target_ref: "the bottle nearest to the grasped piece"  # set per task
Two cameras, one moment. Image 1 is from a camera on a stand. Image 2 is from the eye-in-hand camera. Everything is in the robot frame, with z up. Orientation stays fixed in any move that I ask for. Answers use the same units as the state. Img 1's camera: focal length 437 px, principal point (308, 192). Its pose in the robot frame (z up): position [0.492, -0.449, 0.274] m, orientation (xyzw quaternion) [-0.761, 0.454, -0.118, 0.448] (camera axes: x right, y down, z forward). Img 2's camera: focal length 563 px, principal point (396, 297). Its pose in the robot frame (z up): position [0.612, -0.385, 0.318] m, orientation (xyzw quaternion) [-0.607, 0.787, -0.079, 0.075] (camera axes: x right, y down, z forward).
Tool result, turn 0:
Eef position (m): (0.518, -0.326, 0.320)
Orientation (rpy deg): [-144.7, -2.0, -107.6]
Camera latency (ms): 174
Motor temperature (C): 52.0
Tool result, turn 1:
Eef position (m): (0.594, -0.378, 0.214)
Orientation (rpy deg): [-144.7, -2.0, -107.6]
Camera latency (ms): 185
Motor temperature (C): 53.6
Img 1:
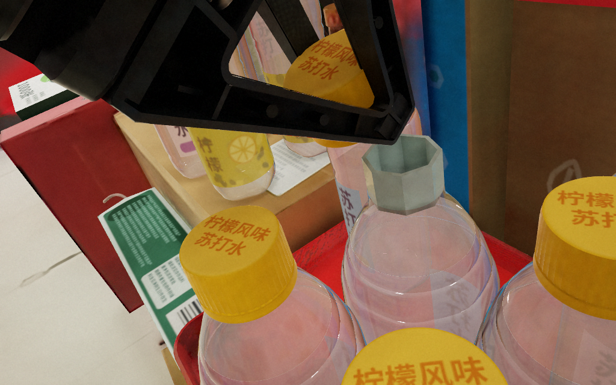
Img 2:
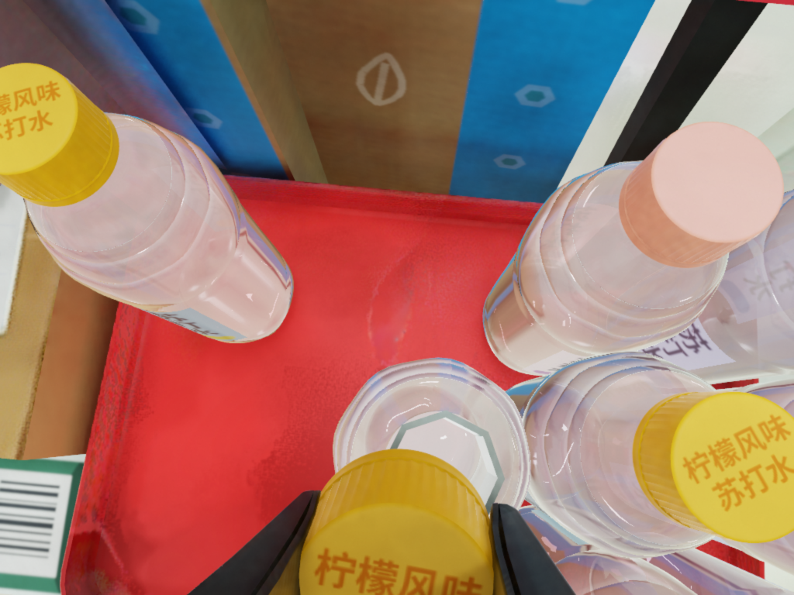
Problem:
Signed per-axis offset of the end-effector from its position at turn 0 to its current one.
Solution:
(0.076, -0.052, -0.106)
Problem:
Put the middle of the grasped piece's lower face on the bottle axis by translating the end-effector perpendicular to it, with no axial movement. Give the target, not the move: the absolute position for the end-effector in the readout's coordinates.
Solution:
(0.600, -0.389, 0.214)
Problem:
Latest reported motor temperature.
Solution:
53.6 C
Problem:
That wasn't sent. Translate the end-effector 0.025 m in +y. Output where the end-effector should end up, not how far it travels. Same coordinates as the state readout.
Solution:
(0.594, -0.353, 0.214)
